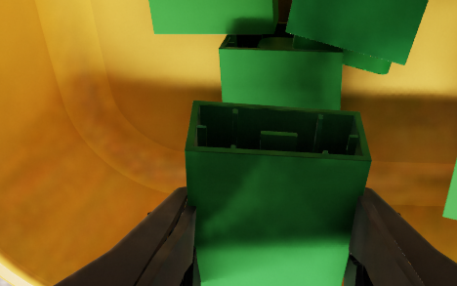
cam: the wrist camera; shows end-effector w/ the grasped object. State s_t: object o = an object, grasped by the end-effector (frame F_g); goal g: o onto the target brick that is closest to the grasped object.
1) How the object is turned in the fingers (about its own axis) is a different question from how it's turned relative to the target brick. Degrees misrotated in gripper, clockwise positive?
+2°
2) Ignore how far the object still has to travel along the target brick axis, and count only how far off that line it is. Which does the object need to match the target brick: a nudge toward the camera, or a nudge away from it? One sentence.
It needs a nudge away from the camera.
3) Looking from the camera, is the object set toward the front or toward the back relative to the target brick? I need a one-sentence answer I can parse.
It is set toward the front.
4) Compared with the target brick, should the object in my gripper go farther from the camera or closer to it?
It should go farther from the camera.
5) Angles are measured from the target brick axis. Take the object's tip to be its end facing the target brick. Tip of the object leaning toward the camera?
Yes
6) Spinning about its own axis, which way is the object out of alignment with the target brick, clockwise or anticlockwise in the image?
It's out clockwise.
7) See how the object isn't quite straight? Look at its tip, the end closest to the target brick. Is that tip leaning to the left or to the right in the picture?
Left
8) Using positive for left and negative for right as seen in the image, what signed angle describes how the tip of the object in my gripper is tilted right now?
7°
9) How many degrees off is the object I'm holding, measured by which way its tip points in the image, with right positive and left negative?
-7°
